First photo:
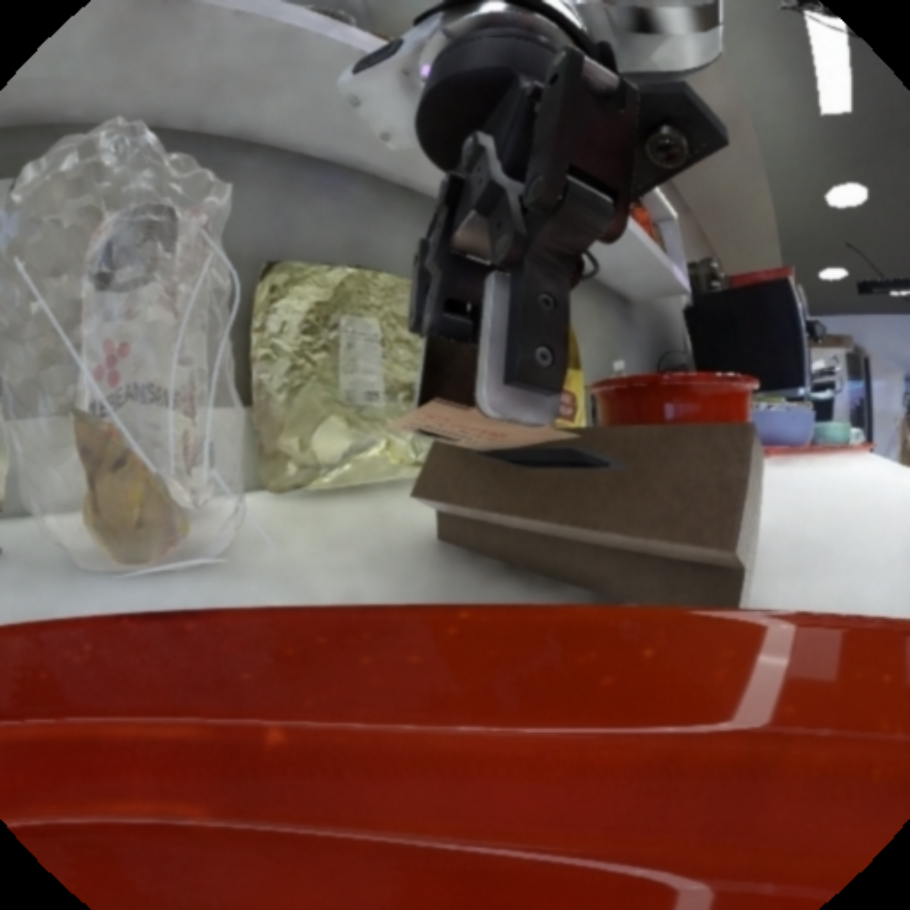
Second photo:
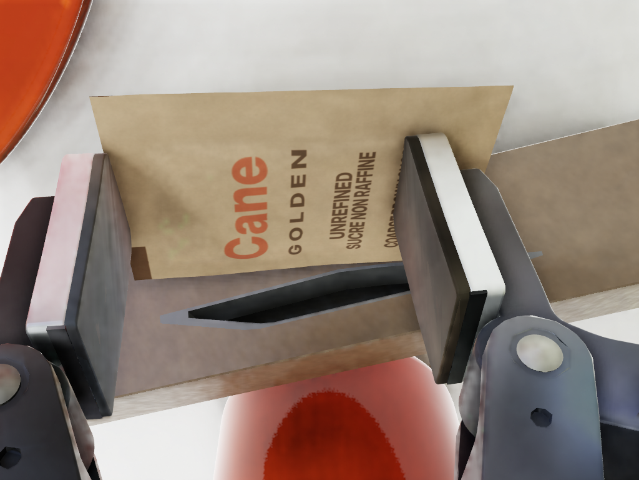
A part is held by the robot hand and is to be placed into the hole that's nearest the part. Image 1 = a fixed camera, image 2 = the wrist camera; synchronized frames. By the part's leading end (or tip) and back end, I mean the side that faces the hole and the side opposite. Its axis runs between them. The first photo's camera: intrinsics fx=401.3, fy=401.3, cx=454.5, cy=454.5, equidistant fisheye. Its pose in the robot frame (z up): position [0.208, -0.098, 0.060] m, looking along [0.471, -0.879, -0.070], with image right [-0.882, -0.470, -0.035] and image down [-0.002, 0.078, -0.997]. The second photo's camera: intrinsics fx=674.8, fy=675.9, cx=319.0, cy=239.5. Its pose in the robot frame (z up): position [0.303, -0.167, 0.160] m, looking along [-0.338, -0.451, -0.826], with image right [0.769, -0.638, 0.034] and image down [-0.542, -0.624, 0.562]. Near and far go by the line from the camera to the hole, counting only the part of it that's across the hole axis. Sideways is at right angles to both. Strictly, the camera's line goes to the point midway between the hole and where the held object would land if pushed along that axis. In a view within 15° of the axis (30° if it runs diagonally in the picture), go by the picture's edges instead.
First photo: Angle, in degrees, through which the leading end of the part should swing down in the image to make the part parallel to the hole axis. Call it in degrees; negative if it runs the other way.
+20
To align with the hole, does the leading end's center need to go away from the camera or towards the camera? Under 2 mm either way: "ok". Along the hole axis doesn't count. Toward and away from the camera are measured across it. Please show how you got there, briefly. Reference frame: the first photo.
The first photo: leading end at (523, 445), hole at (531, 457)
The second photo: leading end at (300, 267), hole at (345, 288)
Let g be the gap along the axis, d the offset away from the first photo's camera, and s the offset downward in the first photo
s ≈ -1.6 mm
In the first photo it looks 4.8 mm out along the axis: 0.75 g + 0.66 d = 4.8
In the second photo it looks 7.1 mm out along the axis: 0.37 g - 0.54 d + 0.76 s = 7.1
Solving: g = 12.4 mm, d = -6.9 mm
Answer: away
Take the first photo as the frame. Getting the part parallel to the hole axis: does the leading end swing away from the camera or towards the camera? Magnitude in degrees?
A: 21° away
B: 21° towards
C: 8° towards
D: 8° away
D
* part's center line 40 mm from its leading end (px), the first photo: (410, 418)
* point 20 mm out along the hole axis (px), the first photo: (496, 431)
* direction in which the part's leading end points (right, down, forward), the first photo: [0.92, 0.20, 0.34]
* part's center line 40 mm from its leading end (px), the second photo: (308, 103)
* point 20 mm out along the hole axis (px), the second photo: (329, 251)
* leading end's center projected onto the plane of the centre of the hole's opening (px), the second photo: (312, 288)
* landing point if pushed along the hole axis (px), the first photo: (544, 461)
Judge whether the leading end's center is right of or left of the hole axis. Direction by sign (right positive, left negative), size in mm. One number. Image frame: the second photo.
-6.4
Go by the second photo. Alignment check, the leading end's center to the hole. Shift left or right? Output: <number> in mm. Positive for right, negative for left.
+6.4
